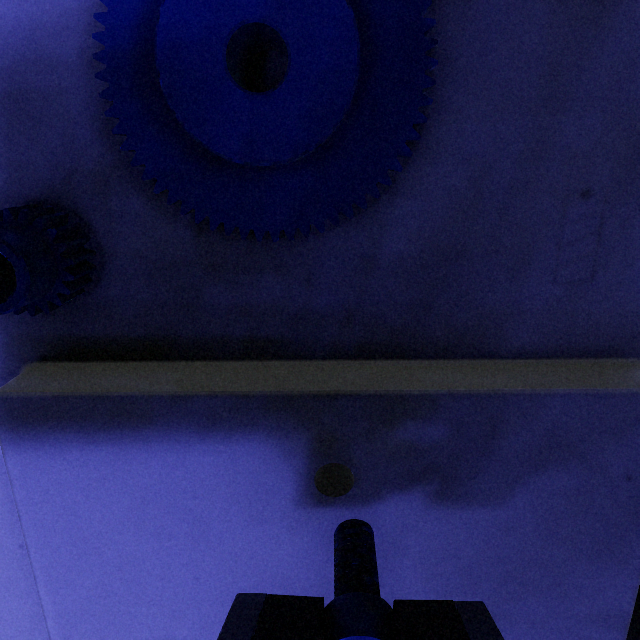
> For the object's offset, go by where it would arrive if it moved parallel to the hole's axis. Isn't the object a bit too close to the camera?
No
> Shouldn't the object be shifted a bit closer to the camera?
Yes
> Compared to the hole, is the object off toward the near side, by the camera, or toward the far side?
Toward the far side, 5 mm.
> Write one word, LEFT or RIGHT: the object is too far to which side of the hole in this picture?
RIGHT
